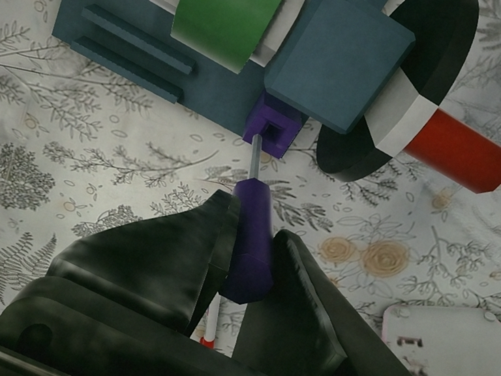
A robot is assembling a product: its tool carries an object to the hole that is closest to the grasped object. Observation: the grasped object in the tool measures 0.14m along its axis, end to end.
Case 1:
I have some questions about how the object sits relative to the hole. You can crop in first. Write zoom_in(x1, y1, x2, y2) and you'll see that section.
zoom_in(210, 100, 310, 200)
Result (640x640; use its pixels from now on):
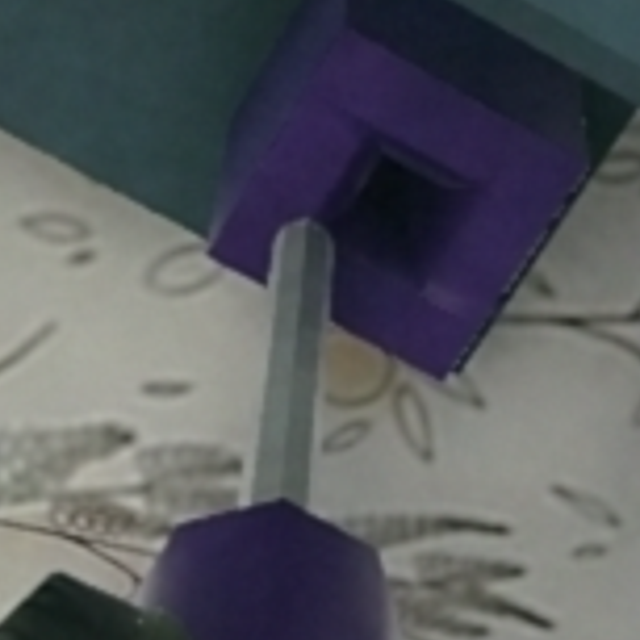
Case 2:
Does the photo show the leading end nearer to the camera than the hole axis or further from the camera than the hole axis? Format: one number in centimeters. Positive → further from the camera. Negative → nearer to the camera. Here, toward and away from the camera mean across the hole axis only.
0.1
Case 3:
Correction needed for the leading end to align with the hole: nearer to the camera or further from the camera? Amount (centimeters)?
0.1 cm nearer
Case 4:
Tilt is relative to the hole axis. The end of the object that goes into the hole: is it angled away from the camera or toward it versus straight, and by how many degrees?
Away from the camera, 7°
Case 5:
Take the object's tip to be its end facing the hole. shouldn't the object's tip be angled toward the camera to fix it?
yes
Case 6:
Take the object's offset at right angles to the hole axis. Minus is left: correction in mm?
8 mm
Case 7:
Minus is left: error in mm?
-8 mm
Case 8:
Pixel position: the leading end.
(304, 241)
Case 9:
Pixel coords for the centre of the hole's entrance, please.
(395, 211)
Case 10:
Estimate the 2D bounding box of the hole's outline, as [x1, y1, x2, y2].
[312, 132, 479, 288]
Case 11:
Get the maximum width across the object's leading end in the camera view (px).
53
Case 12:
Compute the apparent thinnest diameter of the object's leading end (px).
51
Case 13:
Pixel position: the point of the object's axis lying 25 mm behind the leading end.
(295, 325)
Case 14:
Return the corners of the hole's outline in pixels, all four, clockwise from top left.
(373, 132), (479, 191), (416, 288), (312, 231)
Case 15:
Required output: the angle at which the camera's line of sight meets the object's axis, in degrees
16
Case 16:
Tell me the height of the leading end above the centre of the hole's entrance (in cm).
0.5
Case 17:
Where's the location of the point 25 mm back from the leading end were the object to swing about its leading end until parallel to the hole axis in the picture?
(292, 361)
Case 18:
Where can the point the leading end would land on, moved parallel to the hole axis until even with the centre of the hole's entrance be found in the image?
(306, 219)
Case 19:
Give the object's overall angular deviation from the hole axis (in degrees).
7
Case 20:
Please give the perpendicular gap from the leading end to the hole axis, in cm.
0.8
